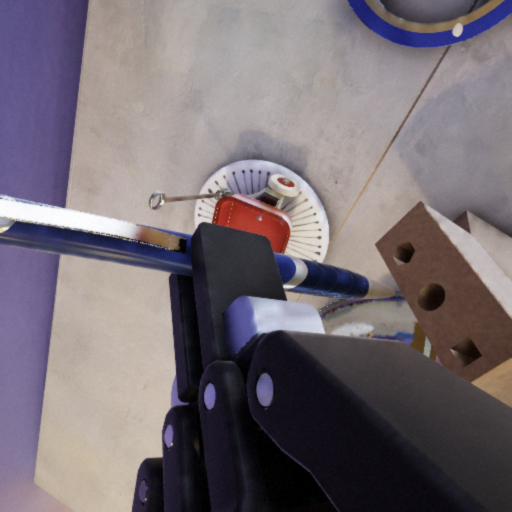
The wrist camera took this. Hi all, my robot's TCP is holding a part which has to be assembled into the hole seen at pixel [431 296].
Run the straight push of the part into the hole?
Not yet. Swing the part's back end 10° up in the image, pivoting on its leading end. Move the part 0.0051 m up in the image and 0.0107 m farther from the camera. Then guide it straight in.
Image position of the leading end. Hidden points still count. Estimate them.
[392, 293]
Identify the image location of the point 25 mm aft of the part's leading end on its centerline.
[338, 283]
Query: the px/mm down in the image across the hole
2.4
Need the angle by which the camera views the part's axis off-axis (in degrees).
42
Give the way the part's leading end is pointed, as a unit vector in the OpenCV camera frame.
[0.86, 0.17, 0.48]
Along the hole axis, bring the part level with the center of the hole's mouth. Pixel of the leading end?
[446, 318]
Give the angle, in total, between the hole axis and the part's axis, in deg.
10
